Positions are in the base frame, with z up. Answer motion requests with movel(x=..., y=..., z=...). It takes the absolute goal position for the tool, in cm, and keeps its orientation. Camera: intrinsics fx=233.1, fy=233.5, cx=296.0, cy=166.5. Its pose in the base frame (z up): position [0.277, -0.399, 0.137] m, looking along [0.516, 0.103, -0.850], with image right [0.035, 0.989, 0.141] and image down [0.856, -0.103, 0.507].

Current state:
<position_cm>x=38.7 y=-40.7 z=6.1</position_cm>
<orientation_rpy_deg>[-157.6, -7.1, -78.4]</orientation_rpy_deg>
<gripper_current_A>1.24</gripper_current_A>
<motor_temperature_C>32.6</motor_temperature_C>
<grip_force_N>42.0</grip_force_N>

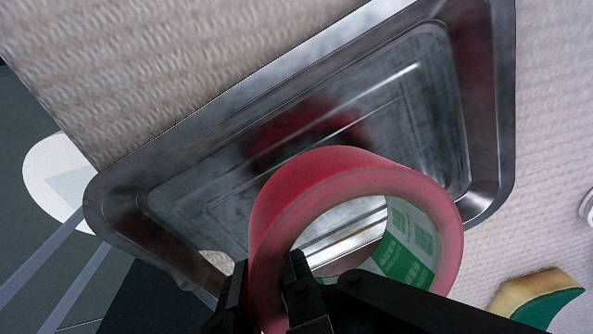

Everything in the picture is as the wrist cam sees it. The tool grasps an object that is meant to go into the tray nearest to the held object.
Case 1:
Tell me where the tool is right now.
x=38.7 y=-40.7 z=6.1
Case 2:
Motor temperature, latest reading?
32.6 C
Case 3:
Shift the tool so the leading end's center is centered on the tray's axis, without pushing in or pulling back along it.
movel(x=38.5, y=-40.6, z=6.1)
